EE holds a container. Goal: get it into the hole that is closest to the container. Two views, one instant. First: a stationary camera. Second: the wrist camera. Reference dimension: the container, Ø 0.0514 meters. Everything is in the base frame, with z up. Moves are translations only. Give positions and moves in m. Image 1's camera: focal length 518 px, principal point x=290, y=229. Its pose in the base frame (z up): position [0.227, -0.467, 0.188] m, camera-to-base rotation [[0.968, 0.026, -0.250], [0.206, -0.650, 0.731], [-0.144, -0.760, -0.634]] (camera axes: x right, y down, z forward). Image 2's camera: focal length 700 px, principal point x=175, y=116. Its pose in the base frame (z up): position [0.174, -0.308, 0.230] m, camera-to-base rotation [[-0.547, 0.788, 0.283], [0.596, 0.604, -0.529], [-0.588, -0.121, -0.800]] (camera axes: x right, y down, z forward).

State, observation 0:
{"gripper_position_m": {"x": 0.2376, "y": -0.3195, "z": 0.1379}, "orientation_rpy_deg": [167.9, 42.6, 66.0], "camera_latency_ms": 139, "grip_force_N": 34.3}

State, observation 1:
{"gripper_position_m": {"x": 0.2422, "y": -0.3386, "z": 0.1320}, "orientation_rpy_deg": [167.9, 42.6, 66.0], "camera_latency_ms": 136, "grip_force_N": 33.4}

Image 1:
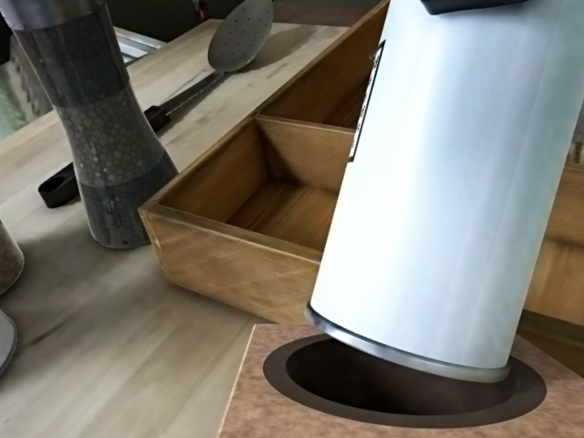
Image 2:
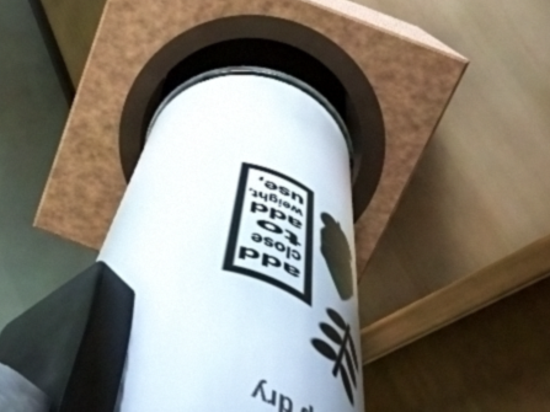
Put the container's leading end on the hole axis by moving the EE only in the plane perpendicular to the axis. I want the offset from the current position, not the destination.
{"x": -0.0009, "y": -0.0002, "z": 0.0001}
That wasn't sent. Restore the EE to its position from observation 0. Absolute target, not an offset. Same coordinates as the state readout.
{"x": 0.2376, "y": -0.3195, "z": 0.1379}
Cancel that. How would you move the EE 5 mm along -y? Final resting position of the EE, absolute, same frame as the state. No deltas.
{"x": 0.2422, "y": -0.3436, "z": 0.1320}
